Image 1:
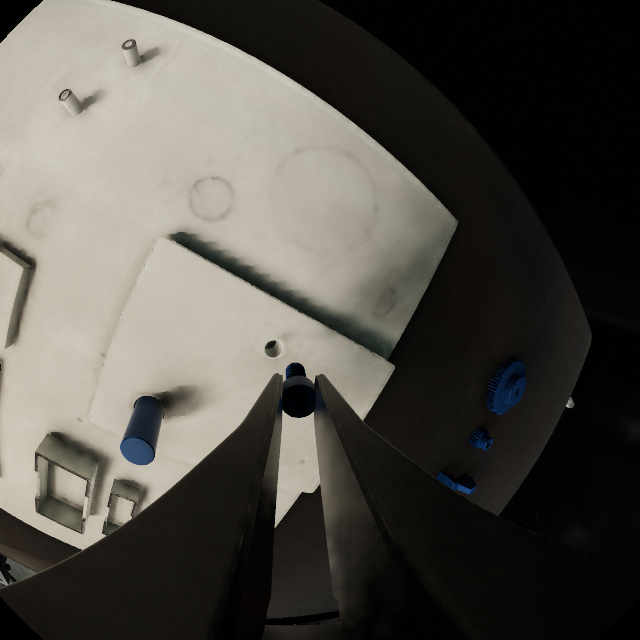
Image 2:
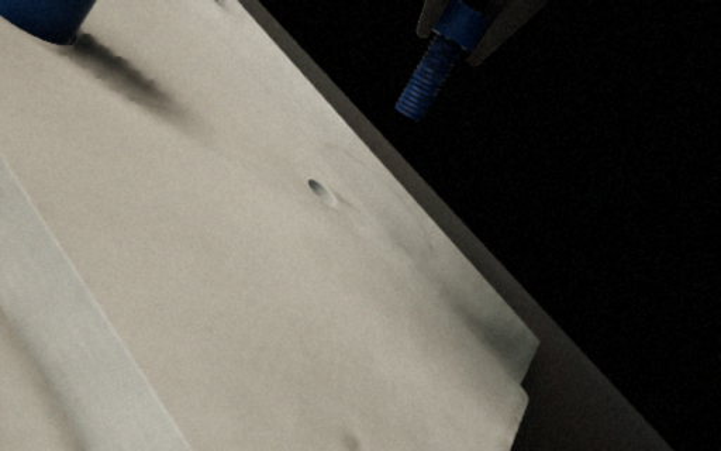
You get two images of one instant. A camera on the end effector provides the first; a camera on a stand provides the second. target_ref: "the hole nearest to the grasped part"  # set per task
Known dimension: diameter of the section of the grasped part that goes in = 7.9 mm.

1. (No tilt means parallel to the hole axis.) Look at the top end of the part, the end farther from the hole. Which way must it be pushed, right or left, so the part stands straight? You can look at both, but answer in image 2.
Right
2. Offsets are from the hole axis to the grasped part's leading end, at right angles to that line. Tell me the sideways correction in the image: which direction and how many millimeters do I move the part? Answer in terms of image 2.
Left, 2.5 mm
